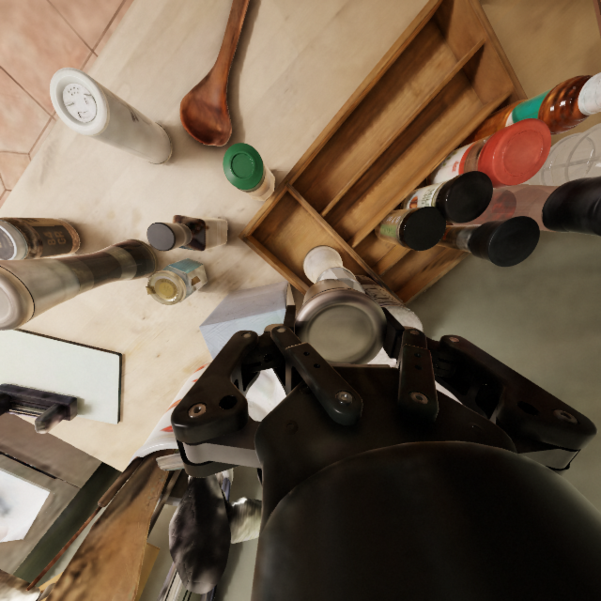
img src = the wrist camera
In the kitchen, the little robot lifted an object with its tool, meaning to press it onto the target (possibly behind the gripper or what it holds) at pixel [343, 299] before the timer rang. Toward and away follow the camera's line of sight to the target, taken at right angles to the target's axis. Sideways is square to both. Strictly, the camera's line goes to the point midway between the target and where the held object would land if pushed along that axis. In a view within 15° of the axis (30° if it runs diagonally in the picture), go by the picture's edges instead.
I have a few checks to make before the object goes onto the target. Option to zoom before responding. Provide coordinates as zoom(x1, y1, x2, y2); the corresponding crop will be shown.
zoom(270, 220, 390, 340)
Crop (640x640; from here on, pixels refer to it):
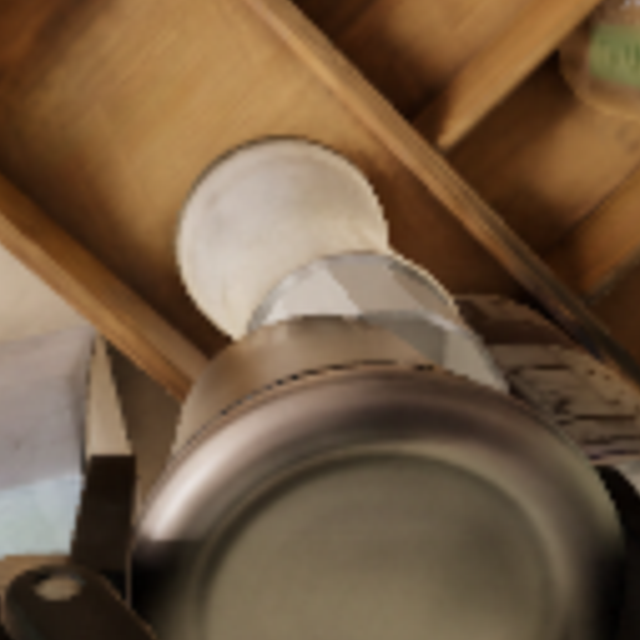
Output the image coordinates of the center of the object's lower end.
(313, 444)
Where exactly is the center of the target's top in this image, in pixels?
(390, 423)
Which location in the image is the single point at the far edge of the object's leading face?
(370, 552)
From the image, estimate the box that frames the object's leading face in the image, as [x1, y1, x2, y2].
[177, 313, 451, 564]
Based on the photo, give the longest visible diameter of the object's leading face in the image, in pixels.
276 px
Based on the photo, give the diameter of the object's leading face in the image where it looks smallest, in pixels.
250 px
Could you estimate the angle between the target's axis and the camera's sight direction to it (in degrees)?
24.1°
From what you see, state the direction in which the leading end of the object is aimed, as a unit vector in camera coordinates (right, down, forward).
[0.00, -0.35, 0.94]
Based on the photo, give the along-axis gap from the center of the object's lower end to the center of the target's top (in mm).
4 mm
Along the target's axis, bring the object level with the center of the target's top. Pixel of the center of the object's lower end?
(310, 436)
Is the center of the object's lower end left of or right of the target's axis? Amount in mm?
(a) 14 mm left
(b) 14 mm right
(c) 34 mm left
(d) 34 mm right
a
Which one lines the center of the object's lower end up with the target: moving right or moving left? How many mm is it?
Right, 14 mm
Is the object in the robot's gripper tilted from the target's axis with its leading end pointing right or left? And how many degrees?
Right, 0.9°
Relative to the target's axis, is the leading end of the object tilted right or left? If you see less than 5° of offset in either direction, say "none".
none
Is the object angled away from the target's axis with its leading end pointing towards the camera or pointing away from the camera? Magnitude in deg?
Away, 0.6°
